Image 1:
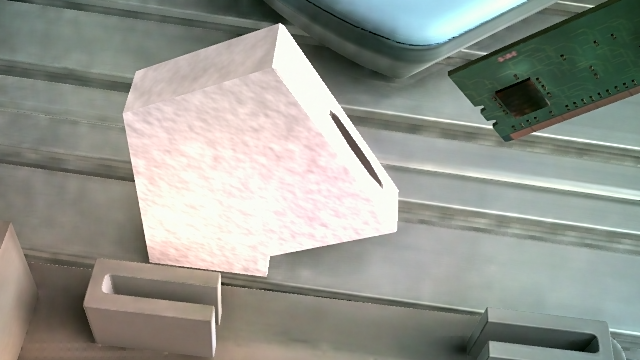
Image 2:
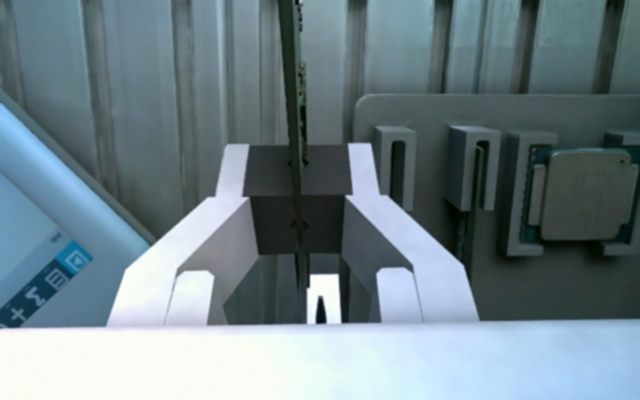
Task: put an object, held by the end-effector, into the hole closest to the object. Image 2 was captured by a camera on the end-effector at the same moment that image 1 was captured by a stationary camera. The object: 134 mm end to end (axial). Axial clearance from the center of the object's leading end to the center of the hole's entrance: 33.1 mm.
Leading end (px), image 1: [477, 108]
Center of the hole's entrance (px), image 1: [357, 151]
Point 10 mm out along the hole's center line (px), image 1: [392, 143]
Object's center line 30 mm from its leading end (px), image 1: [590, 63]
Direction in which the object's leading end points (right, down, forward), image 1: [-0.79, 0.31, 0.53]
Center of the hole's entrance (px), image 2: [321, 333]
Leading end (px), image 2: [305, 284]
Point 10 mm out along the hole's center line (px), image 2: [321, 321]
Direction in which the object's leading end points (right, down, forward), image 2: [-0.01, 0.54, 0.84]
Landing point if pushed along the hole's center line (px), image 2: [306, 330]
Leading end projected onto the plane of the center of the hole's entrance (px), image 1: [361, 138]
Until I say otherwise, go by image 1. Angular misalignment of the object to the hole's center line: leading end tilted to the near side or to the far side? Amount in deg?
Far side, 8°
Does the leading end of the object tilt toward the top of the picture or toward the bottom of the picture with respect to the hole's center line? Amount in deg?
Down, 8°
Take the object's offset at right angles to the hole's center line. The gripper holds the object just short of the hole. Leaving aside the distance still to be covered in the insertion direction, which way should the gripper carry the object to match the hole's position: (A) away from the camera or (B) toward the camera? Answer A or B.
B
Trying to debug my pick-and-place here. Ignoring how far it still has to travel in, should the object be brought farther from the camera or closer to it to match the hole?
Closer
